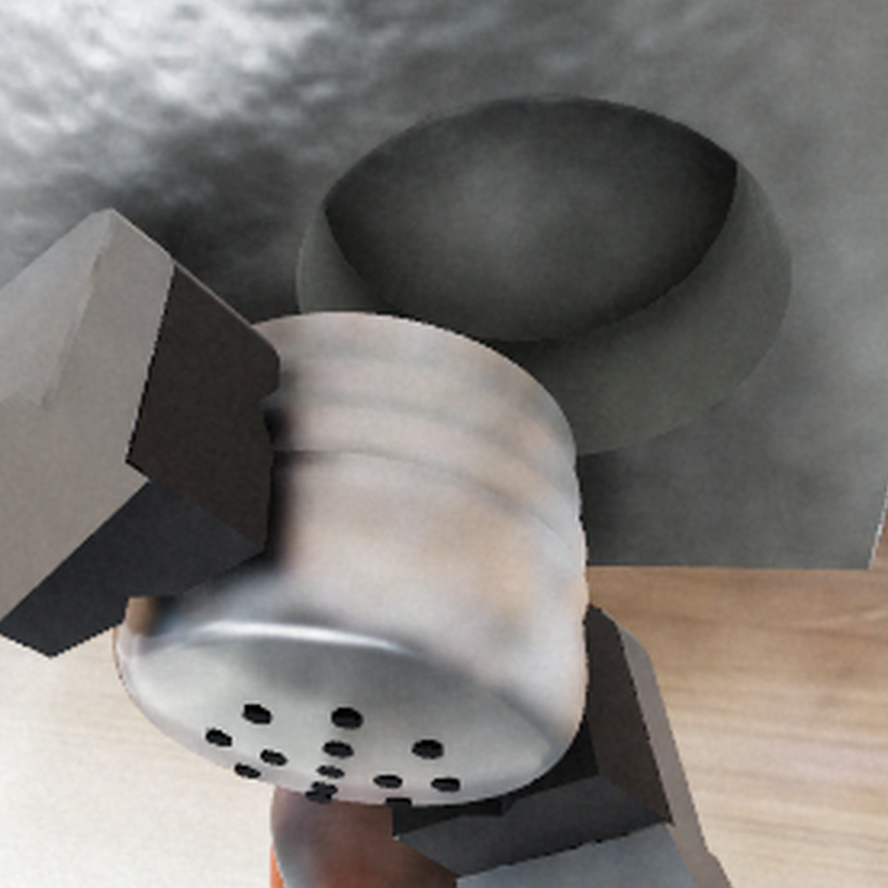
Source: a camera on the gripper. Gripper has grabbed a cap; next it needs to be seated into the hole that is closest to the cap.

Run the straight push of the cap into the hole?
Not yet. Tilt the cap's rear end 4 degrees toward the viewer, pivoting on its leading end. Shift the cap 12.1 mm to the right and 14.7 mm toward the viewer. Then push it straight in.
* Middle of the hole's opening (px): [529, 305]
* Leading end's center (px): [364, 452]
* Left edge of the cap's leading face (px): [170, 438]
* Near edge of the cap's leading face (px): [353, 313]
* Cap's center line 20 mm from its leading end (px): [335, 726]
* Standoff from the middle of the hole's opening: 2.2 mm
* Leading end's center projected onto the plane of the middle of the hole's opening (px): [366, 430]
